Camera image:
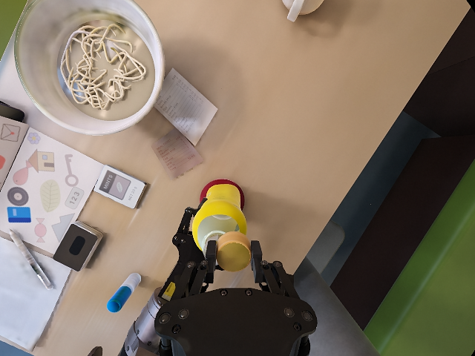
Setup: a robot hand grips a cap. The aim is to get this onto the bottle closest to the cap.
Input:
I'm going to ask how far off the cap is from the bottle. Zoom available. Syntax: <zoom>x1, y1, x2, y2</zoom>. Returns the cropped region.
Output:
<zoom>190, 180, 300, 290</zoom>
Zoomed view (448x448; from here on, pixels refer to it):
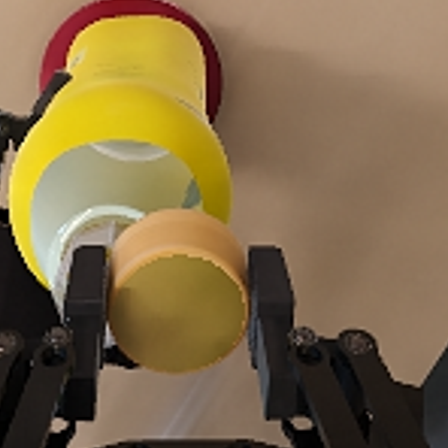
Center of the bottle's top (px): (108, 295)
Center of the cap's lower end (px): (176, 270)
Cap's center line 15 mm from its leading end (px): (178, 310)
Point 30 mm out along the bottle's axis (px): (98, 369)
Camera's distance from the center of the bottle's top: 20.5 cm
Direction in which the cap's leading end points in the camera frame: [-0.05, -0.23, 0.97]
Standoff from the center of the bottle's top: 0.43 cm
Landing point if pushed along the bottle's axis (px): (176, 261)
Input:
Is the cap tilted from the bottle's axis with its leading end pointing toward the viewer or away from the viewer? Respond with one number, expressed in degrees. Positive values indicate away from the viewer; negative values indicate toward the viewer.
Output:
-7
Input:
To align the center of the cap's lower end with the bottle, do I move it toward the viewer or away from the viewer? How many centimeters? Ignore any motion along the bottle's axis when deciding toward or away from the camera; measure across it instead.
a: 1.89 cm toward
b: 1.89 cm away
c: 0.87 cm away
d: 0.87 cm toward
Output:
c
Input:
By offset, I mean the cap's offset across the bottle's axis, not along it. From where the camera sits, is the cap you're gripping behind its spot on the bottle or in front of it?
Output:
In front
